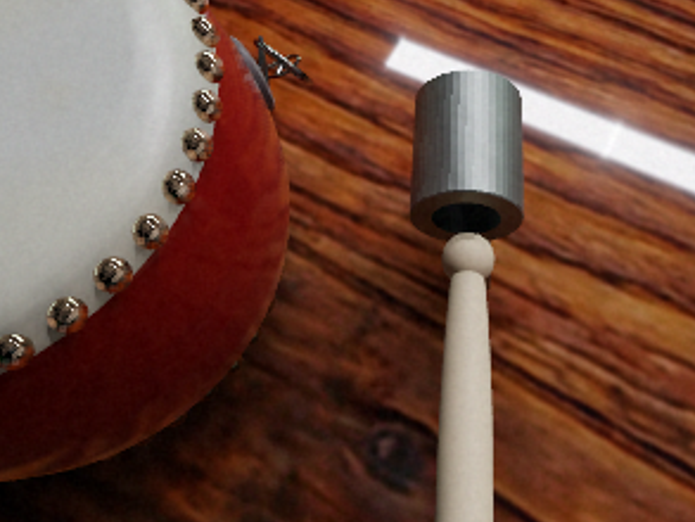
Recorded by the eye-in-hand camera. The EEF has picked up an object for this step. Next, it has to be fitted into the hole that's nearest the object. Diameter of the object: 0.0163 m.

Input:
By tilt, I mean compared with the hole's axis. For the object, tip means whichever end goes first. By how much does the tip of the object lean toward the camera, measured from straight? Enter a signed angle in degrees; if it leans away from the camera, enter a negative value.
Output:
-5°

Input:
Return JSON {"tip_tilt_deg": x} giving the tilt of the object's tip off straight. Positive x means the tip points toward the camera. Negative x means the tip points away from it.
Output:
{"tip_tilt_deg": -5}

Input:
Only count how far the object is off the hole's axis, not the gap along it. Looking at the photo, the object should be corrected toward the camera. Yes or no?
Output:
Yes

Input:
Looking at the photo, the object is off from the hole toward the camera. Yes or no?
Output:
No
